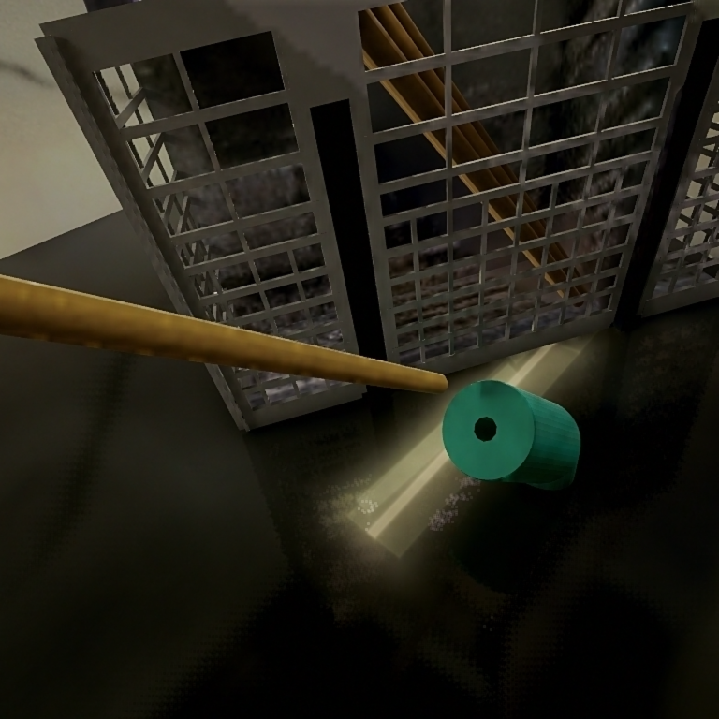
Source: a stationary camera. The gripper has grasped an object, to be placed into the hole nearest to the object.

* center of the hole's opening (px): x=485, y=429
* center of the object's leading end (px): x=441, y=384
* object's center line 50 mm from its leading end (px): x=262, y=352
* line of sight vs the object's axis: 35 degrees
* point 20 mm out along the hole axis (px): x=443, y=419
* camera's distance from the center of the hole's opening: 12.5 cm
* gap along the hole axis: 14.3 mm
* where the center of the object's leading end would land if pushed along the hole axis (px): x=470, y=394
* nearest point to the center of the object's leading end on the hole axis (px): x=456, y=422

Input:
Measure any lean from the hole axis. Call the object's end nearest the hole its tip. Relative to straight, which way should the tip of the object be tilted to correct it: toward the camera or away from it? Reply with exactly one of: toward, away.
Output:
away

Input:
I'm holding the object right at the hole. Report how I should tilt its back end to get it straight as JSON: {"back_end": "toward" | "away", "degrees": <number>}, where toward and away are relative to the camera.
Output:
{"back_end": "toward", "degrees": 3}

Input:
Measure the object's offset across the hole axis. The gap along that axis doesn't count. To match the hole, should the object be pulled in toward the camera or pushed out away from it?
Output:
Pulled in

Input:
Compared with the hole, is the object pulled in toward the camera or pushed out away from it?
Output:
Pushed out

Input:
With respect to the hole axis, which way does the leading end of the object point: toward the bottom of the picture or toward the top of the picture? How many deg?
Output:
up, 4 degrees

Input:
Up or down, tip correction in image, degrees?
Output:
Down 4°
